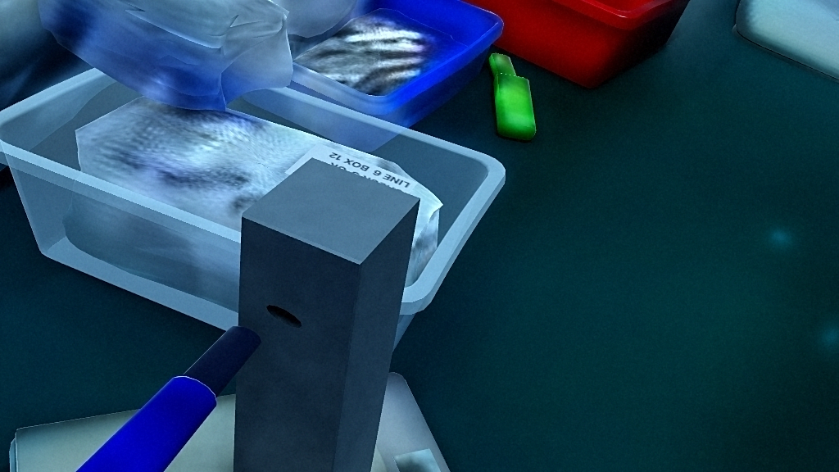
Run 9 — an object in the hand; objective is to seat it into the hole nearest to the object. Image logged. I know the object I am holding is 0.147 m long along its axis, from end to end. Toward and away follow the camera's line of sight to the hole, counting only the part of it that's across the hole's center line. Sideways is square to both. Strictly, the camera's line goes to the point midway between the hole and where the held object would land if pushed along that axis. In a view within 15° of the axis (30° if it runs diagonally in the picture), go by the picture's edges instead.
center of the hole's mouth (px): [284, 316]
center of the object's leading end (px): [251, 329]
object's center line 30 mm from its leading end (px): [162, 426]
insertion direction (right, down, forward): [0.41, -0.48, 0.78]
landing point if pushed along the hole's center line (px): [278, 301]
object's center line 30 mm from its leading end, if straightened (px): [152, 428]
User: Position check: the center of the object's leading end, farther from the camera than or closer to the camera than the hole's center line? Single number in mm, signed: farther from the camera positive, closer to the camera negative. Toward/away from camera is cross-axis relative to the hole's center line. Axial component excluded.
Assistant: -2.1
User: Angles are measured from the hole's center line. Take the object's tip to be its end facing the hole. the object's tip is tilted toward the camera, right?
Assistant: no
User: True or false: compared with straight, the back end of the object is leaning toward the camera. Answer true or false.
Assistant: true
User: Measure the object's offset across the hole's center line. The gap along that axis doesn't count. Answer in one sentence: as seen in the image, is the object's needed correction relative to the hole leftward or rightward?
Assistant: Its needed correction is rightward.
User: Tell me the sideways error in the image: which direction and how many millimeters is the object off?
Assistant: Left, 3.0 mm
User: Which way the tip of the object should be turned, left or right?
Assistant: It should be turned to the right.
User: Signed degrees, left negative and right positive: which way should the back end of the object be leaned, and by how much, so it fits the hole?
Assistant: -2°
